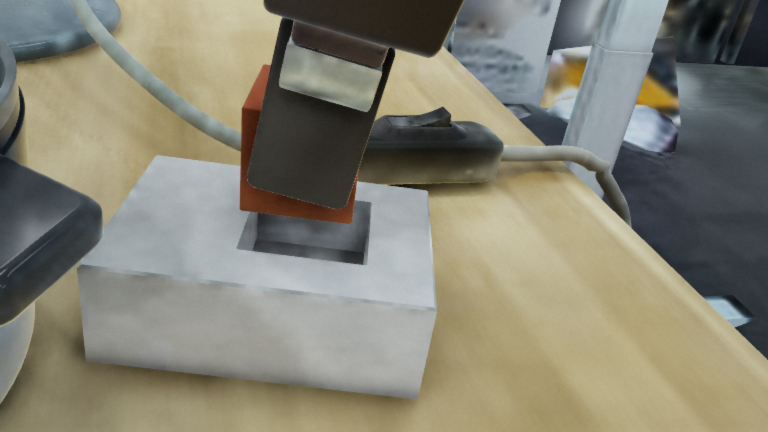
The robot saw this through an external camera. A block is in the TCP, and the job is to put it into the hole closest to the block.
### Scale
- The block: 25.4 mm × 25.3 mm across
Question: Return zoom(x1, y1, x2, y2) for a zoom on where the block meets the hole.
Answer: zoom(160, 100, 390, 330)
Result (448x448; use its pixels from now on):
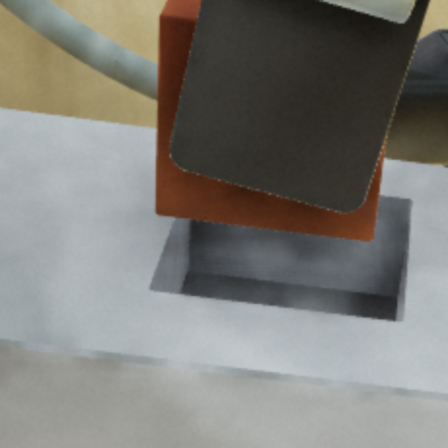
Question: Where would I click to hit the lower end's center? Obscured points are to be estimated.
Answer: [278, 174]
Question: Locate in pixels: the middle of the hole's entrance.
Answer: [290, 241]
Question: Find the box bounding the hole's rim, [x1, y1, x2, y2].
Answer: [147, 170, 412, 322]
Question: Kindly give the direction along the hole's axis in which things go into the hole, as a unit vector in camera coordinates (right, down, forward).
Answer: [-0.14, 0.86, 0.50]
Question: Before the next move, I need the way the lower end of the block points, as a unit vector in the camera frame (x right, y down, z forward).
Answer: [-0.13, 0.83, 0.54]
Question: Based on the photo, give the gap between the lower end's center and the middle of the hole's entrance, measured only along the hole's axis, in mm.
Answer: 4.4 mm
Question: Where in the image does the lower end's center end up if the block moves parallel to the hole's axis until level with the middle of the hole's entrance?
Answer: [275, 205]
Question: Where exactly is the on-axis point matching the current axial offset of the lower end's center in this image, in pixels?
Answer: [293, 209]
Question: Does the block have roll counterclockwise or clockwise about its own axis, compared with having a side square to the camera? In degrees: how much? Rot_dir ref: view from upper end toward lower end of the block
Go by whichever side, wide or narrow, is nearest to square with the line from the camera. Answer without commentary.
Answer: clockwise, 5 deg
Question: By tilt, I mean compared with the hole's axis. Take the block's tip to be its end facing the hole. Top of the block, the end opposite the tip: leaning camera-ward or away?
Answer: Camera-ward
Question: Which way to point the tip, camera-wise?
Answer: Toward the camera.
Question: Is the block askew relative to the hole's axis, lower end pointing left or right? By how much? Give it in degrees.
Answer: right, 1 deg
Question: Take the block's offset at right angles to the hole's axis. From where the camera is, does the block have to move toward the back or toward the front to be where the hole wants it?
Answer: front
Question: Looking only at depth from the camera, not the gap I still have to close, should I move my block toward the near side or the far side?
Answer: Toward the near side.
